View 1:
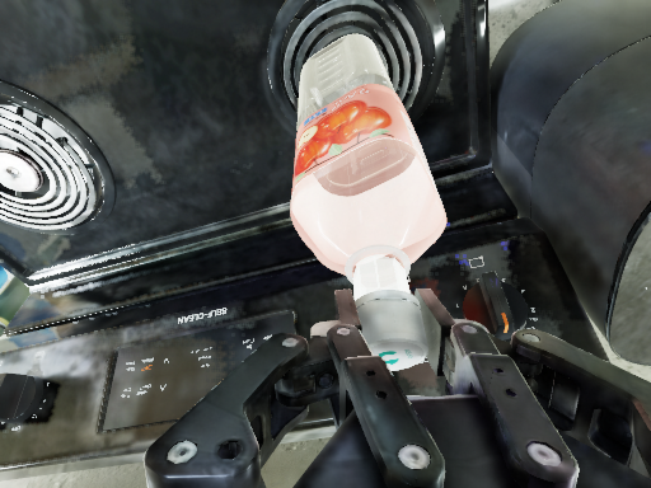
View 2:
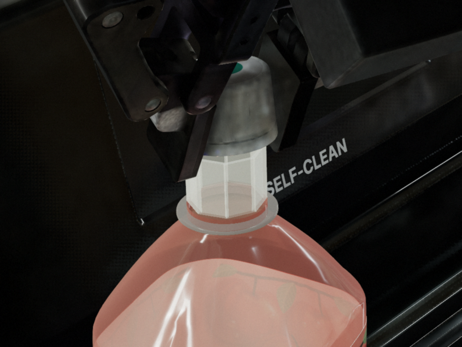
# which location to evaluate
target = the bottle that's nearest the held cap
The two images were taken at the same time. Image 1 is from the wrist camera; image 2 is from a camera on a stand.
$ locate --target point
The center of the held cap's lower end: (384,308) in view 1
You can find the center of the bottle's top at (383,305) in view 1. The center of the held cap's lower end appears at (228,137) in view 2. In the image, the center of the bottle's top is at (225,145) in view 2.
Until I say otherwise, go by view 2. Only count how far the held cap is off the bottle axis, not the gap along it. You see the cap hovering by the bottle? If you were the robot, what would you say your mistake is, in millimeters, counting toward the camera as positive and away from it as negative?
+1.8 mm
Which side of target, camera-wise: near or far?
Near.
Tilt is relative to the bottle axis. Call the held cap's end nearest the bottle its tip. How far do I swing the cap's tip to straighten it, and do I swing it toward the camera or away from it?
3°, away from the camera
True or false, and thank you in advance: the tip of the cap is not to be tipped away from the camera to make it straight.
False
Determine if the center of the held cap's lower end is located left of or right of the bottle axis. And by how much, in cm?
right, 0.11 cm
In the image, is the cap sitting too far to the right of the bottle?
Yes
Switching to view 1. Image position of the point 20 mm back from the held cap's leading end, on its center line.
(391,349)
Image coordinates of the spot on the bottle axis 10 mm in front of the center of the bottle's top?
(385,323)
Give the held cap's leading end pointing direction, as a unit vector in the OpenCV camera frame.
[-0.03, -0.74, 0.67]
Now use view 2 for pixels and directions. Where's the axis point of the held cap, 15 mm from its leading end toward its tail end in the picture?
(223,94)
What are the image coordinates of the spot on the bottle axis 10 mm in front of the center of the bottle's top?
(224,117)
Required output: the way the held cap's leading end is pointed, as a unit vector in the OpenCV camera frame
[0.09, 0.91, 0.41]
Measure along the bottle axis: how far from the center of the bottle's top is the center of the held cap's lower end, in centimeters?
0.36 cm
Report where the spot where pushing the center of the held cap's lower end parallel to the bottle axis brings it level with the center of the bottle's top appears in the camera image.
(228,147)
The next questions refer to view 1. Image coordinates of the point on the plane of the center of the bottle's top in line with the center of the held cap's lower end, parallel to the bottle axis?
(383,302)
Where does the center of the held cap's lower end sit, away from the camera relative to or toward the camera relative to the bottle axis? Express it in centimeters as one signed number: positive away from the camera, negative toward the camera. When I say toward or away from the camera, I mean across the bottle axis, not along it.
-0.21
